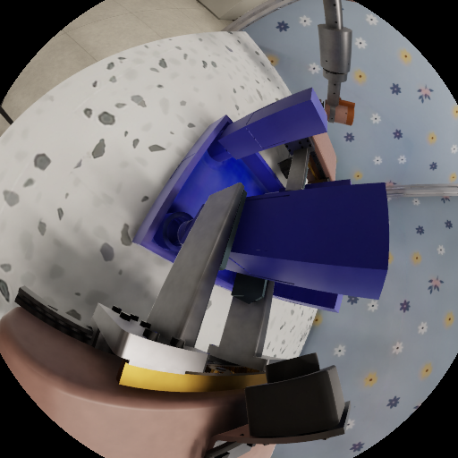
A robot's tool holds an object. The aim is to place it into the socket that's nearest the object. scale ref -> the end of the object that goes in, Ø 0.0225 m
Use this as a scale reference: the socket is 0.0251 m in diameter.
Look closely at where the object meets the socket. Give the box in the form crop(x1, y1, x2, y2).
crop(130, 150, 270, 290)
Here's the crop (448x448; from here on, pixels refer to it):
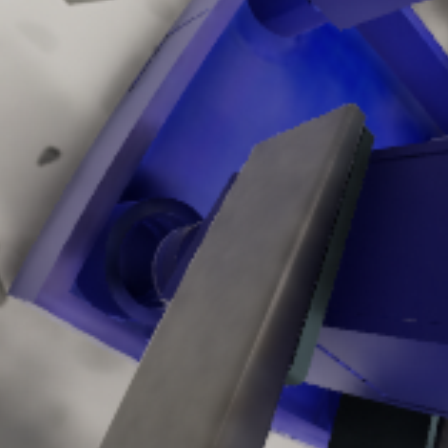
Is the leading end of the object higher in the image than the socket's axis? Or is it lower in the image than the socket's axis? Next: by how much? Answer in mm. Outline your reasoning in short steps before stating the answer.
Leading end at (187, 269), socket at (163, 261)
Gap along the axis ≈ 8.2 mm
Pushed straight in, it lands at (172, 268)
Its miss has a component of 6.9 px toward the bottom of the picture
Scale that way ≈ 3.97 px/mm
Offset = 6.9 / 3.97 = 1.7 mm
=> Lower, 1.7 mm
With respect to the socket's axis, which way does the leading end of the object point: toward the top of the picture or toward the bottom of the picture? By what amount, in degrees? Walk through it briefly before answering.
Leading end at (187, 269)
50 mm back along its center line: (329, 279)
If it were straight, that would be at (331, 276)
The difference has a component of 3.4 px toward the bottom of the picture
At about 5.78 px/mm, that's 3.4 / 5.78 = 0.6 mm
Its rear end leans asin(0.6 / 50) = 1° that way, so its leading end points toward the top of the picture
=> Up, 1°
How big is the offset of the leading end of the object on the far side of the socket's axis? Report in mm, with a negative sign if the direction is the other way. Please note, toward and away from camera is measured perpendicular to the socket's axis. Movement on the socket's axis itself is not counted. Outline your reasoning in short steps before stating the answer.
Leading end at (187, 269), socket at (163, 261)
Gap along the axis ≈ 8.2 mm
Pushed straight in, it lands at (172, 268)
Its miss has a component of 8.7 px to the far side
Scale that way ≈ 3.46 px/mm
Offset = 8.7 / 3.46 = 2.5 mm
=> 2.5
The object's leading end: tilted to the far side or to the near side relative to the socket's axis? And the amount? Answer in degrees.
0°
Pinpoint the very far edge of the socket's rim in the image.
(205, 263)
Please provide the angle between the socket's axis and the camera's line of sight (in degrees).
27°
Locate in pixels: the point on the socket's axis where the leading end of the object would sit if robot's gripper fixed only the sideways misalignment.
(179, 262)
